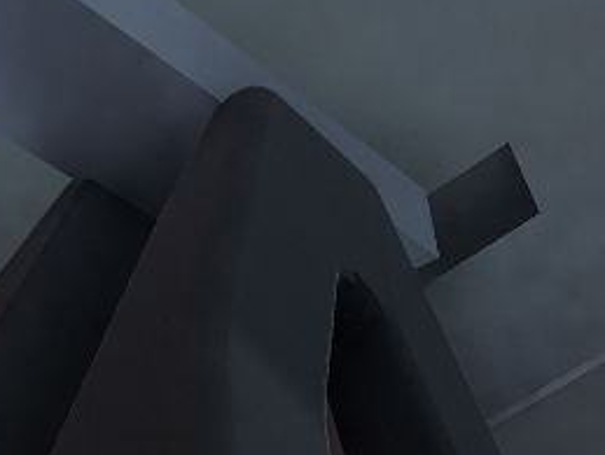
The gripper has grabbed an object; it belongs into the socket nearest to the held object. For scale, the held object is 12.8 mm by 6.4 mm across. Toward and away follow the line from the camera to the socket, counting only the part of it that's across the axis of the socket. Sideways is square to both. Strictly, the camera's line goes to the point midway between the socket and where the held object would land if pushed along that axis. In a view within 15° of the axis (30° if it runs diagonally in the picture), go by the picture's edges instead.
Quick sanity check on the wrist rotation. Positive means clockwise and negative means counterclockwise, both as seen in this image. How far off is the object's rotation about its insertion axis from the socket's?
8.2°

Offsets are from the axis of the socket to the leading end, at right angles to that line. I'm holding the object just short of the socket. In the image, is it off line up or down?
down

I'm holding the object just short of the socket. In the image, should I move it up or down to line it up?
up

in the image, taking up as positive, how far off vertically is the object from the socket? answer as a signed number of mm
-6.2 mm

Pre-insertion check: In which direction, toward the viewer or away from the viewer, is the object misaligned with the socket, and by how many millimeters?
Away from the viewer, 1.9 mm

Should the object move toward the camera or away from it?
toward
